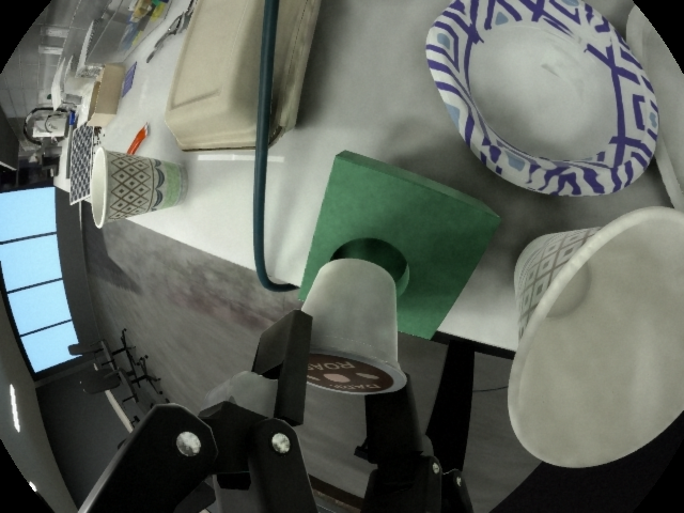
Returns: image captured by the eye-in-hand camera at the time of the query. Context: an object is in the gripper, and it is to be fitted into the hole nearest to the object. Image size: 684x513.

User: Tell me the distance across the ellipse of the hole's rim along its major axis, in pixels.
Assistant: 82
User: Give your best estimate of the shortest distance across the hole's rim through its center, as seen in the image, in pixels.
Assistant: 69
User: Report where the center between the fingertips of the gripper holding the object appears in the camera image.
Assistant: [343, 352]
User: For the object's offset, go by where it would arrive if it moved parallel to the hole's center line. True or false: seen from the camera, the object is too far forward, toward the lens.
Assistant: True
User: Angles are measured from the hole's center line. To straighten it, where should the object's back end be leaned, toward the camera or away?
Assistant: It should be leaned toward the camera.
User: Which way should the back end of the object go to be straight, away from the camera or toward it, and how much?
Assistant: Toward the camera, 19 degrees.
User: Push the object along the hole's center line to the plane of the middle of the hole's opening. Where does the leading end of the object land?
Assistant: [359, 268]
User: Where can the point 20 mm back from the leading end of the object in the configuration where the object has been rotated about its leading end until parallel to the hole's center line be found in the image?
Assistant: [350, 312]
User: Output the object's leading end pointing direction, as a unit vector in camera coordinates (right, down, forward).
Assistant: [0.18, -0.71, 0.68]
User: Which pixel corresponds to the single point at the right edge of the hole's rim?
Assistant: [408, 281]
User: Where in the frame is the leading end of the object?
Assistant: [355, 285]
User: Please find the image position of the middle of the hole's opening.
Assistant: [368, 275]
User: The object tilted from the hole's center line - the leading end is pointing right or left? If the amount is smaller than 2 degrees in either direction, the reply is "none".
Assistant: none
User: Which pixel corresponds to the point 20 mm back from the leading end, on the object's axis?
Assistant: [348, 322]
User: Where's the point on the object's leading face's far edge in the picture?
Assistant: [353, 306]
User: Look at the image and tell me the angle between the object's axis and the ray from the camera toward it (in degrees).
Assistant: 53
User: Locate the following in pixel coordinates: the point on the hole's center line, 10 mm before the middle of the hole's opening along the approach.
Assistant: [366, 286]
